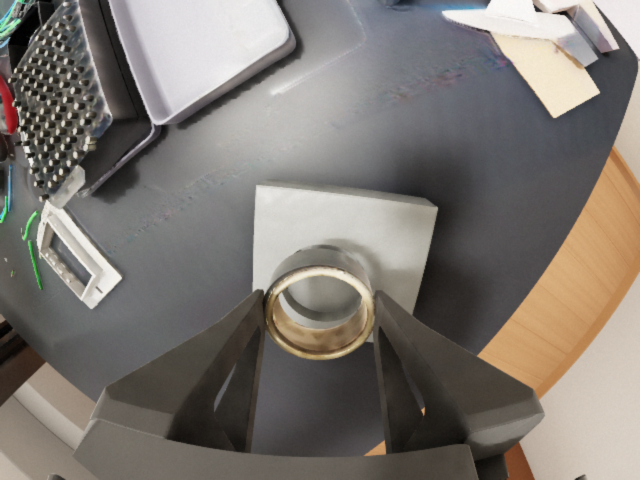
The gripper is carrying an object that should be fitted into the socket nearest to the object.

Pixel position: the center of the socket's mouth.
[323, 285]

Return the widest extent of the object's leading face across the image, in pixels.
103 px

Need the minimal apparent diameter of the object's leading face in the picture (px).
88 px

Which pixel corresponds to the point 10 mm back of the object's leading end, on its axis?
[319, 308]

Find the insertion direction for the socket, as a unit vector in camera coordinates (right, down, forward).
[0.08, -0.32, 0.94]

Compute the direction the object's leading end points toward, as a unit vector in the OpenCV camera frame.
[0.00, -0.33, 0.94]

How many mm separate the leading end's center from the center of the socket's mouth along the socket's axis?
28.7 mm

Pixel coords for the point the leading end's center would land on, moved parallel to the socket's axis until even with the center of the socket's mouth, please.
[324, 269]

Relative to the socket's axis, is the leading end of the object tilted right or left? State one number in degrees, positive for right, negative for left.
-5

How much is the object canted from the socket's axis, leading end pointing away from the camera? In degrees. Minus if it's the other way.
0

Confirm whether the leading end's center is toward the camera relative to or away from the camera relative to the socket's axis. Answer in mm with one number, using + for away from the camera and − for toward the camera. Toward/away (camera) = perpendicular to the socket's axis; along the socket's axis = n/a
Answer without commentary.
-9.6

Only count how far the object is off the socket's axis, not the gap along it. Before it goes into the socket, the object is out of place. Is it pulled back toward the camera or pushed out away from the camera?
Pulled back

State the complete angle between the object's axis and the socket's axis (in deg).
5°
